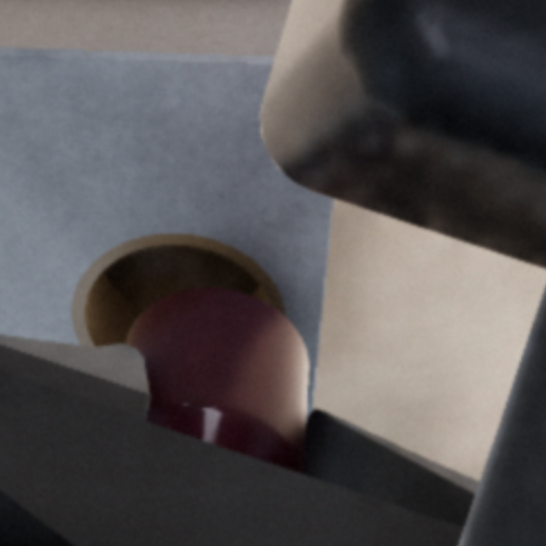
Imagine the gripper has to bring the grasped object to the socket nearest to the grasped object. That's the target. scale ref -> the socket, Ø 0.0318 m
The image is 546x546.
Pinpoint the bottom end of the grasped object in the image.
[215, 359]
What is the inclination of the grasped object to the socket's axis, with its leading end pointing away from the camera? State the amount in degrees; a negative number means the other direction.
2
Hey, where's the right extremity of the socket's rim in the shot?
[272, 326]
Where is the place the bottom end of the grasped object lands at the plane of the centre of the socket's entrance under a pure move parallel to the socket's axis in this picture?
[216, 335]
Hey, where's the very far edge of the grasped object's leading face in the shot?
[211, 427]
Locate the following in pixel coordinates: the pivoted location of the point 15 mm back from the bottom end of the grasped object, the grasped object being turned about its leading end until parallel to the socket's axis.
[213, 427]
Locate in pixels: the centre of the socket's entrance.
[177, 320]
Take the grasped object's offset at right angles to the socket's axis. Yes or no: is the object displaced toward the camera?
No
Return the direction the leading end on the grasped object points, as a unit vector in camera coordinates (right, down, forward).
[0.16, -0.47, 0.87]
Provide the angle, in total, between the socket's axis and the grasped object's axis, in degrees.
4 degrees
